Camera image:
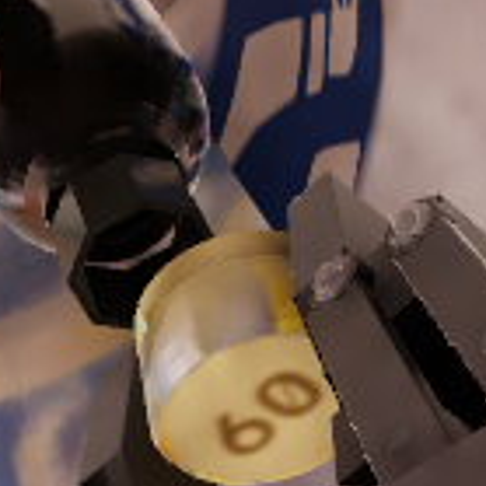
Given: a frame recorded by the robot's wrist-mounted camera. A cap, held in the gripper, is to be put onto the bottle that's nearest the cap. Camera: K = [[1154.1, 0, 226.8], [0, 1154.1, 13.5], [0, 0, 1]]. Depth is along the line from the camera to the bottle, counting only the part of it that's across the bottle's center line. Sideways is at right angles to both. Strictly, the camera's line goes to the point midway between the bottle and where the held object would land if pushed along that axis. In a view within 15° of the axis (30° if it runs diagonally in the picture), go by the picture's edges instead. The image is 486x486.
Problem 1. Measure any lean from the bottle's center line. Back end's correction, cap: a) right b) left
a

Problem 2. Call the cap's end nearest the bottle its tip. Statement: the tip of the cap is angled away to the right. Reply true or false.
true

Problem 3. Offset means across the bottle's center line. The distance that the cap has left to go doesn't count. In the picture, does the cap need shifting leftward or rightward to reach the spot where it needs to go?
It needs shifting leftward.

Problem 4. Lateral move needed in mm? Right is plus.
-9.3 mm

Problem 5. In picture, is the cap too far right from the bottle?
Yes

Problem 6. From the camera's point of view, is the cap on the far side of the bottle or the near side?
The near side

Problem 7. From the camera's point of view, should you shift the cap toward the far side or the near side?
The far side

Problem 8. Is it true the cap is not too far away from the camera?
Yes
